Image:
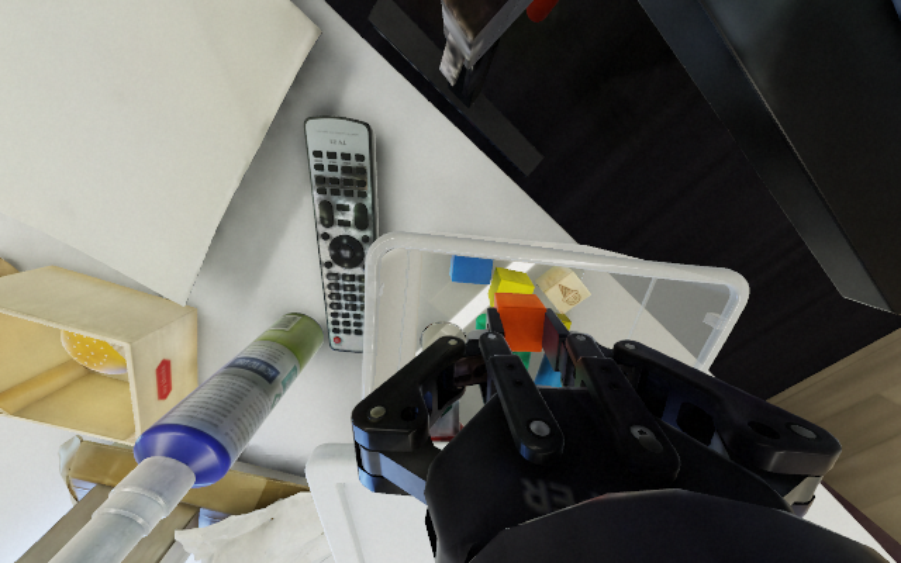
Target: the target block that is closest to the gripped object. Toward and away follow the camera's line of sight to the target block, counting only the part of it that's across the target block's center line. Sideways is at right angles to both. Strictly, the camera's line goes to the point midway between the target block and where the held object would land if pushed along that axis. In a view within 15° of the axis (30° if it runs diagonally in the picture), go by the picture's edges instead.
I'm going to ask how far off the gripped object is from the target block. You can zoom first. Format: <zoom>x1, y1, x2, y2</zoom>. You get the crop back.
<zoom>420, 220, 570, 370</zoom>
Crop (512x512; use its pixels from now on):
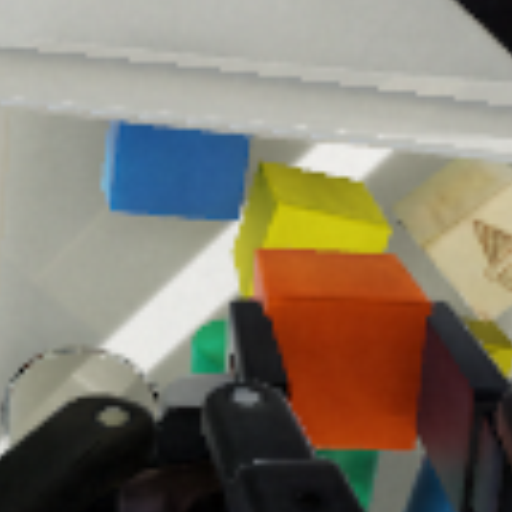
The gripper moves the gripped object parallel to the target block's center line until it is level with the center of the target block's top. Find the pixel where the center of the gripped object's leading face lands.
(284, 238)
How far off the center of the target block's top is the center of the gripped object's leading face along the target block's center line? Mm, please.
40.0 mm
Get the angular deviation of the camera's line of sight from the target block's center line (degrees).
29°
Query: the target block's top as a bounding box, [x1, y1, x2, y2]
[243, 202, 395, 330]
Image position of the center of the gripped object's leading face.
(319, 316)
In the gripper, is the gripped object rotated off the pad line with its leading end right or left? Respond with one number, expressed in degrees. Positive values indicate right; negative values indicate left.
-1
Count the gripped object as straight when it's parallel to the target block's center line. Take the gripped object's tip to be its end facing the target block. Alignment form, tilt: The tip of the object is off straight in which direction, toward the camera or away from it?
The tip is off straight by 7° away from the camera.
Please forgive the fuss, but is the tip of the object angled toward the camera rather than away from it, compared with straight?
No
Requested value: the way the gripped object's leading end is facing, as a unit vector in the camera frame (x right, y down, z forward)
[0.05, -0.27, 0.96]
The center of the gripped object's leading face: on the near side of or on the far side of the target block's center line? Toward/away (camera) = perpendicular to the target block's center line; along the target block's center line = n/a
Near side
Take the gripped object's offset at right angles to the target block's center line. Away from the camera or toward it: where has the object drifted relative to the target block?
Toward it
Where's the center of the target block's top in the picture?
(318, 268)
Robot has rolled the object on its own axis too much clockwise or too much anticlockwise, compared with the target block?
anticlockwise
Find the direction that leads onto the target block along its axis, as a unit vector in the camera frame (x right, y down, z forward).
[0.00, -0.38, 0.93]
